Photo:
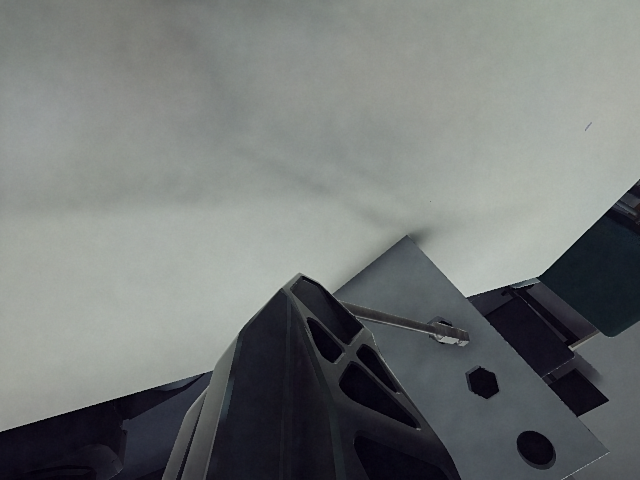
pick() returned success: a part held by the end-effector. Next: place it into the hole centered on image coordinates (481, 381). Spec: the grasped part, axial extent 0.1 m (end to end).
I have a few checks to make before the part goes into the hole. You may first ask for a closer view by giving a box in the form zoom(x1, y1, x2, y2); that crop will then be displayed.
zoom(380, 250, 550, 420)
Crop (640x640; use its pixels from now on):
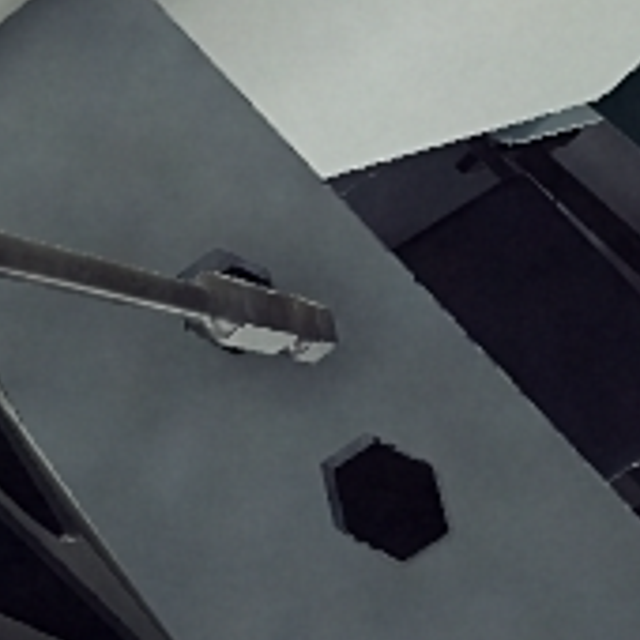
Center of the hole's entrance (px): (382, 496)
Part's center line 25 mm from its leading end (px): (213, 306)
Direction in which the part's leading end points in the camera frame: [0.69, 0.31, 0.65]
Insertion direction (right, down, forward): [0.51, 0.41, 0.76]
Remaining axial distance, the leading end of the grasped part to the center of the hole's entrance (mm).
Can't tell exactly from nearly end-on: roughly 0 to 15 mm. A look from the side would settle it.
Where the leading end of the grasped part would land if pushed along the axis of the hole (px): (323, 345)
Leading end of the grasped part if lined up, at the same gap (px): (372, 491)
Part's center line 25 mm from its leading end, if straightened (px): (272, 288)
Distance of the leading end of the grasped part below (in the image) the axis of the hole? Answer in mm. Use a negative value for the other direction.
-16.7
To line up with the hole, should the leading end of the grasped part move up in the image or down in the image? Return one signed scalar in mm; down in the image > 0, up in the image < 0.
+16.7
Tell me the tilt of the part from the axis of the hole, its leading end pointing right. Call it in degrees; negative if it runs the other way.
+14
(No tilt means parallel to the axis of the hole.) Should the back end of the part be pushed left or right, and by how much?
Right, 14°
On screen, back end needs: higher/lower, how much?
Higher, 2°
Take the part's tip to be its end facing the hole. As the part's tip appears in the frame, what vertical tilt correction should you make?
Tip tilted down
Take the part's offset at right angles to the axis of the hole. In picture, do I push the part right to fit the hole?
Yes
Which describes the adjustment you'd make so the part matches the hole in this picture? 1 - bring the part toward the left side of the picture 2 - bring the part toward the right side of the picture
2
